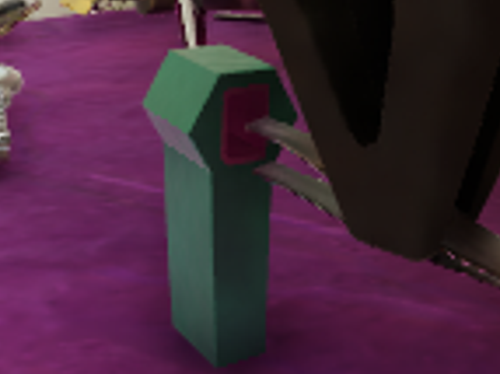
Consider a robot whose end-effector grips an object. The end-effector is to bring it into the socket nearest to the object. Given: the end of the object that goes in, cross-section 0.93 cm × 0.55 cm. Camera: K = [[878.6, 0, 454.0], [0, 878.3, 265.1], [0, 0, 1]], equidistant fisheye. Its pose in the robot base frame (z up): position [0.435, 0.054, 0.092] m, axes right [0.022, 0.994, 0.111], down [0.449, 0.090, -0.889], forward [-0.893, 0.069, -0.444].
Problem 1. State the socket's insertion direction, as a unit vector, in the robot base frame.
[-0.75, -0.66, 0.00]
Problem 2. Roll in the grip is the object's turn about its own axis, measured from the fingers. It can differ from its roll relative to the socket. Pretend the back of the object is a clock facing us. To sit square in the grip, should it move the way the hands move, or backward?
It should move the way the hands move, 11°.
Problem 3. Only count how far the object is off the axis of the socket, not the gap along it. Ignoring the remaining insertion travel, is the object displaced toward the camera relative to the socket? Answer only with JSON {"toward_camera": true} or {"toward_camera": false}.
{"toward_camera": false}
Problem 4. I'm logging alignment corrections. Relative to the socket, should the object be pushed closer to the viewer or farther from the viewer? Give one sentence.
It should be pushed closer to the viewer.
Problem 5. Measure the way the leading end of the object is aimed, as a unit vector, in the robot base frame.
[-0.72, -0.69, -0.03]
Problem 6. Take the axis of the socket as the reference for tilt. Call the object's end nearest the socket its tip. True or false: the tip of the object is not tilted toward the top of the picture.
True
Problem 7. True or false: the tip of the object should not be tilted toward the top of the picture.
False
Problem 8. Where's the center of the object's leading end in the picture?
(258, 144)
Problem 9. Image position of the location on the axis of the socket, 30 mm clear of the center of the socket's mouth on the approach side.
(351, 184)
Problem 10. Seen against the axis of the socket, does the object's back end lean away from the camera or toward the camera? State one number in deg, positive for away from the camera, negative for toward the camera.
1
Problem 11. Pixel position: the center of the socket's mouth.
(245, 124)
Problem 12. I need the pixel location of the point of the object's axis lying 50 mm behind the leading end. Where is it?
(474, 248)
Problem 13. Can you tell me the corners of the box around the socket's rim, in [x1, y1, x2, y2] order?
[225, 89, 266, 160]
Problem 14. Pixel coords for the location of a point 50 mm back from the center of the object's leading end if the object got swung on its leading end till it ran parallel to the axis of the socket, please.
(462, 262)
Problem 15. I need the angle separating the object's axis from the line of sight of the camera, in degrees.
37 deg
